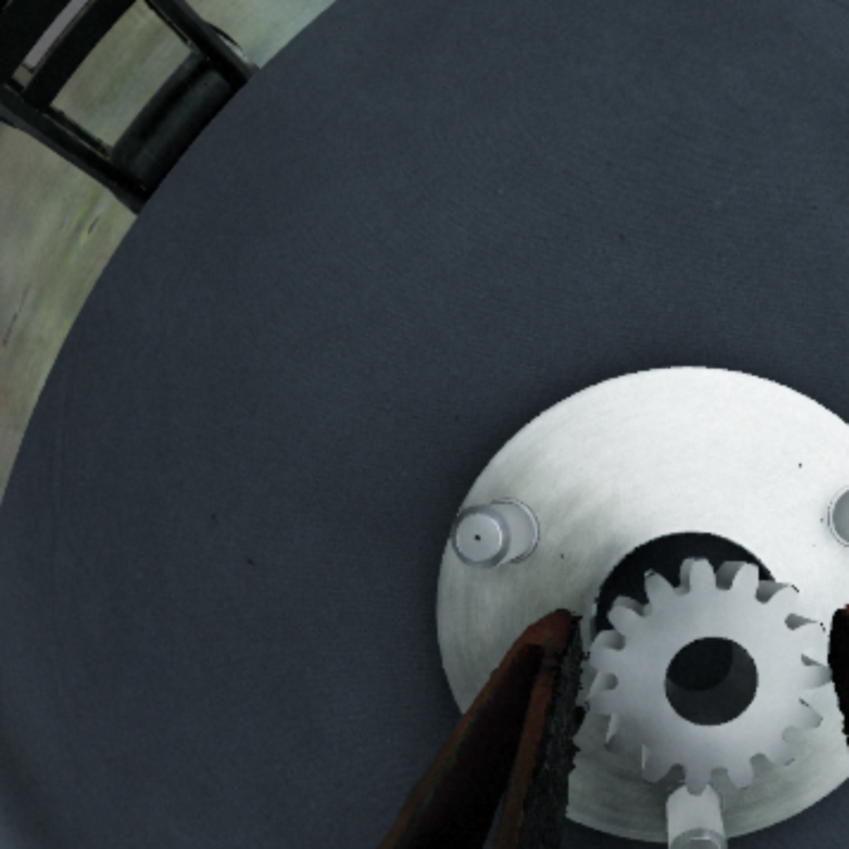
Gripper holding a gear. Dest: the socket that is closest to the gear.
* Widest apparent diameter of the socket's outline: 193 px
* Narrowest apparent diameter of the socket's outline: 182 px
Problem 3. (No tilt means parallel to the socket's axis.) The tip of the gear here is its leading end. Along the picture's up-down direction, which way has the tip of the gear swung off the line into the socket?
Downward
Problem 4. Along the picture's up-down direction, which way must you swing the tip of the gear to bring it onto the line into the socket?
Upward
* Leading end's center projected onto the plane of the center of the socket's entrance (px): (688, 626)
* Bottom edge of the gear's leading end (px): (696, 750)
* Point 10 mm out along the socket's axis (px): (692, 638)
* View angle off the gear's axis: 11°
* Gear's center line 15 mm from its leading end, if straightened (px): (703, 679)
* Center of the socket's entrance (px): (689, 628)
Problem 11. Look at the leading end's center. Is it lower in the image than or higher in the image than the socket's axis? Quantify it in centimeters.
0.05 cm higher
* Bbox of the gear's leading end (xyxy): [597, 559, 795, 749]
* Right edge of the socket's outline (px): (785, 625)
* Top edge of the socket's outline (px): (690, 532)
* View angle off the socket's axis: 14°
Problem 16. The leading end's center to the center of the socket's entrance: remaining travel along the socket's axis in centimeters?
Unclear from nearly end-on: probably 2.60 to 4.10 cm. A look from the side would settle it.
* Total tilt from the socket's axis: 7°
